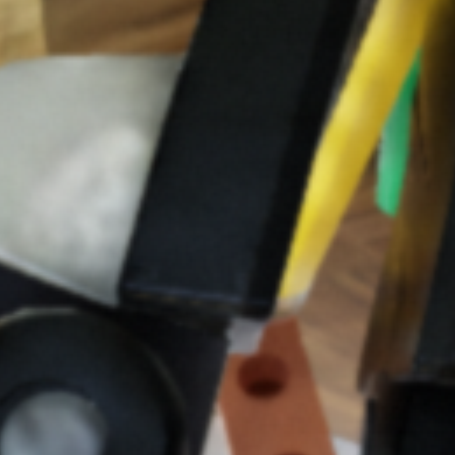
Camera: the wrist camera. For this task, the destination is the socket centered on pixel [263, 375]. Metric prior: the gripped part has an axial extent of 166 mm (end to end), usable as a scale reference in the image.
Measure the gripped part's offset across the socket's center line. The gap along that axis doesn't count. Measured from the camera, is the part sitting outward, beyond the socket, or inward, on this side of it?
Outward
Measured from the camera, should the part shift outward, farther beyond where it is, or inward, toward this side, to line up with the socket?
Inward
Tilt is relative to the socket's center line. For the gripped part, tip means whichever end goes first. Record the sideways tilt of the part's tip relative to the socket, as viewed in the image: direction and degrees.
Left, 6°
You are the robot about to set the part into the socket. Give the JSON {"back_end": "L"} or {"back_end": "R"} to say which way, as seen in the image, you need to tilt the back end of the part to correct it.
{"back_end": "L"}
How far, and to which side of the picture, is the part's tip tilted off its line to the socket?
6° to the left
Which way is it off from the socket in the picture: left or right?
Right
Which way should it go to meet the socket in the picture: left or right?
Left
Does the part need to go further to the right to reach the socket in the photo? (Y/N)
N
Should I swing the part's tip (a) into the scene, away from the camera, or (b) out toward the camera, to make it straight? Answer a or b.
b
